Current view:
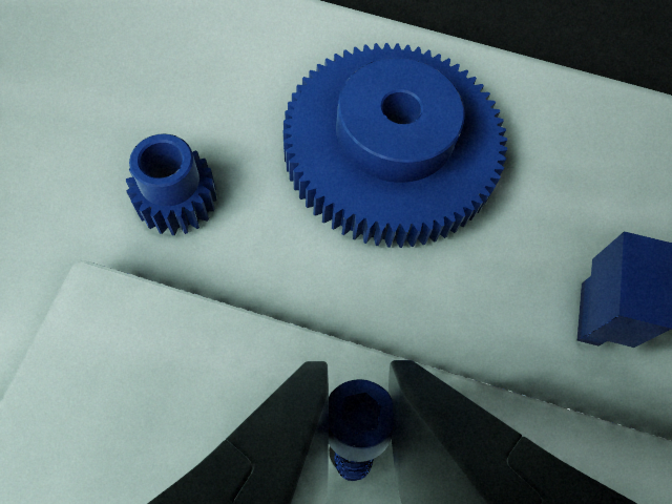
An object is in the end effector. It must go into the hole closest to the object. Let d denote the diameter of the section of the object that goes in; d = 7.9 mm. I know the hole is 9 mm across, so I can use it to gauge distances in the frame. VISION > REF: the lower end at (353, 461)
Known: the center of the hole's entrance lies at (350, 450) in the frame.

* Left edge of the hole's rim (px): (329, 450)
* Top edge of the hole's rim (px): (350, 428)
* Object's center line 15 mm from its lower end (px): (356, 437)
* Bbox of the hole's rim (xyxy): [329, 428, 371, 473]
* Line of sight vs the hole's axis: 7°
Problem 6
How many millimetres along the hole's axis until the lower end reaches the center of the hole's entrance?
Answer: Unclear when looking along the axis: probably 0 to 15 mm. A look from the side would help.
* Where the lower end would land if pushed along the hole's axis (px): (352, 462)
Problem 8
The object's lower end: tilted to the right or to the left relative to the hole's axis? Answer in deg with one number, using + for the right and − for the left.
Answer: +2
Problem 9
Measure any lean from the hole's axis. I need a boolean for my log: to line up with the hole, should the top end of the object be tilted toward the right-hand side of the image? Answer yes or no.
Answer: yes
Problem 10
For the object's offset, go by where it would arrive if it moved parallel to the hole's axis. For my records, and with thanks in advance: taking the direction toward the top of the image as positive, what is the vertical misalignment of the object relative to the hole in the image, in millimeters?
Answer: -2.3 mm
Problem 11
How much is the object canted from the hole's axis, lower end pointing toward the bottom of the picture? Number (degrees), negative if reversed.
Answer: +12
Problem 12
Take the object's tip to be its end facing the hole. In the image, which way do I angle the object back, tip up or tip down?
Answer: Tip up
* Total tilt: 12°
